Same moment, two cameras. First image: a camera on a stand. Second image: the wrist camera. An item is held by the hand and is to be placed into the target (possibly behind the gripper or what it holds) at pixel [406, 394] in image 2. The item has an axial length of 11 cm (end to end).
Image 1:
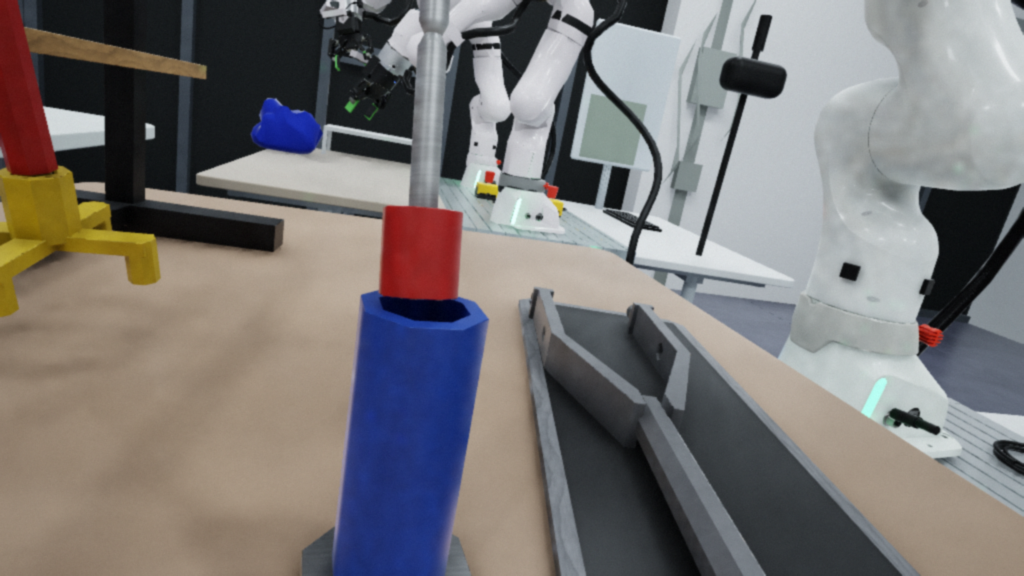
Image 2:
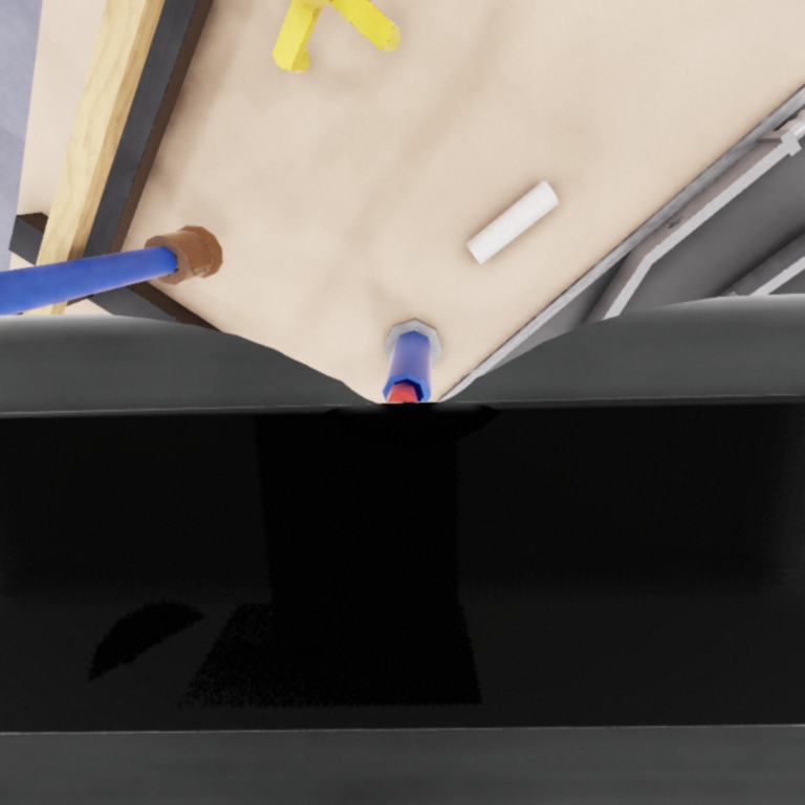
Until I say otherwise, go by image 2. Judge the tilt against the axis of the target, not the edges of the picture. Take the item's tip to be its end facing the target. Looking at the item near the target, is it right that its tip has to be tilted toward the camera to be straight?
Yes
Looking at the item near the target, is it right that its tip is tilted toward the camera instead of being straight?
No
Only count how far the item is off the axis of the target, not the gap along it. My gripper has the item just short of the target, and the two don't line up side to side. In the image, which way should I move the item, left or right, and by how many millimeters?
Right, 3 mm
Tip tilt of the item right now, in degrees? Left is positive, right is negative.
+2.5°
